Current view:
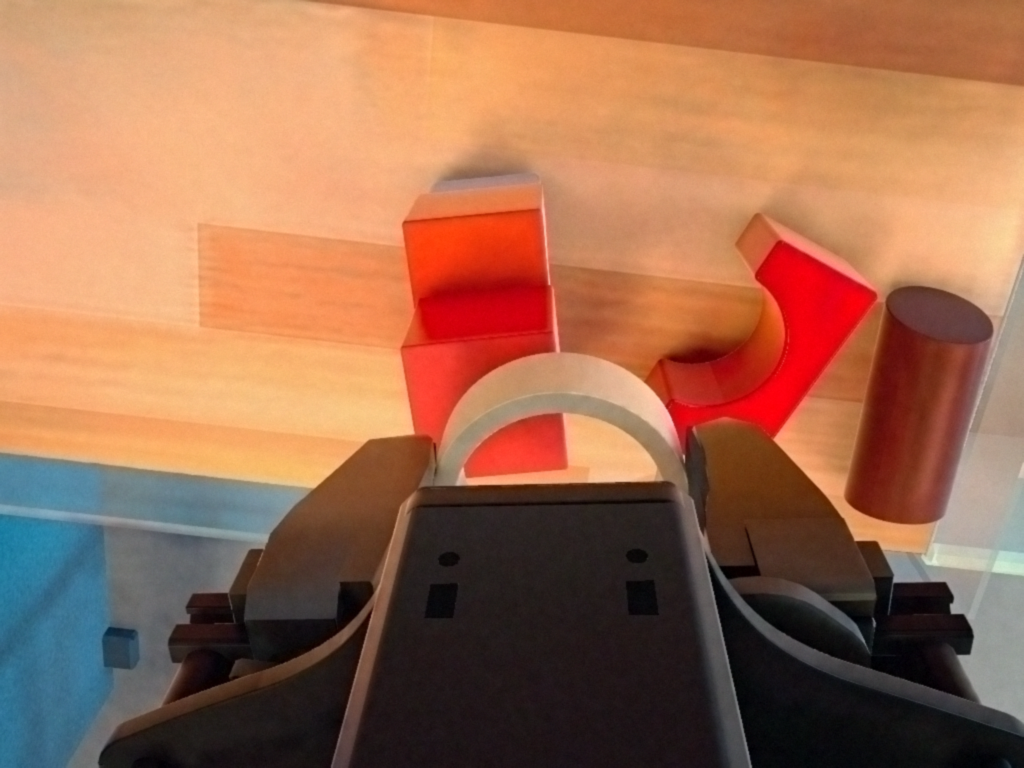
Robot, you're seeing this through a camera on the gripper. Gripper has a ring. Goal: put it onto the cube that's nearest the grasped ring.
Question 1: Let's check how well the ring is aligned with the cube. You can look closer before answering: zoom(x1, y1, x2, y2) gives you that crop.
zoom(220, 140, 800, 720)
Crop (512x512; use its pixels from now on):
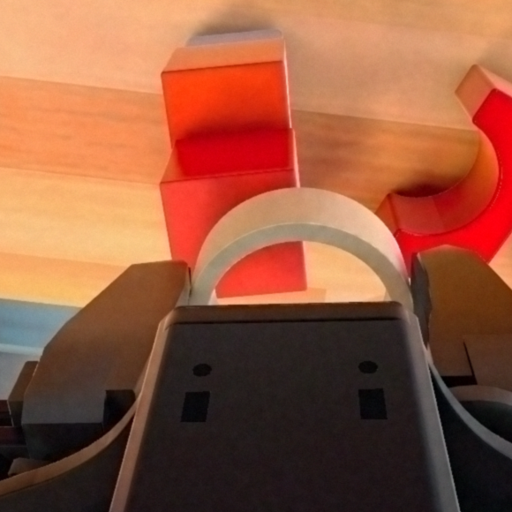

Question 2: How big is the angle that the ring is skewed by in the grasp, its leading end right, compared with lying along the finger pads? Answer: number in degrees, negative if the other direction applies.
0

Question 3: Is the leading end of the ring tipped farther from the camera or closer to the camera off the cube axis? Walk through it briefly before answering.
If it were straight, the ring would be seen about 28° from end-on
It's seen about 30° from end-on
Its rear end leans 30 - 28 = 2° farther from the camera, so its leading end points closer to the camera
Answer: Closer

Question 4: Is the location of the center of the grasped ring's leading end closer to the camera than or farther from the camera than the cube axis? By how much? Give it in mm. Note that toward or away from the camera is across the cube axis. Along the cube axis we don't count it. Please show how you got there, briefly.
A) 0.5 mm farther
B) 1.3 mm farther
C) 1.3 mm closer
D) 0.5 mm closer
Leading end at [299, 282], cube at [234, 239]
Gap along the axis ≈ 20.8 mm
Pushed straight on, it lands at [298, 237]
Its miss has a component of 5.3 px closer to the camera
Scale that way ≈ 4.18 px/mm
Offset = 5.3 / 4.18 = 1.3 mm
Answer: C
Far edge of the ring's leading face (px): [292, 369]
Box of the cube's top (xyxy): [156, 169, 308, 303]
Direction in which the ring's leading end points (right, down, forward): [0.04, -0.43, 0.90]
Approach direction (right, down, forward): [0.03, -0.40, 0.92]
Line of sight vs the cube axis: 25°
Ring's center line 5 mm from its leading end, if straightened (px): [300, 295]
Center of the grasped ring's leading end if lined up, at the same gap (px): [228, 284]
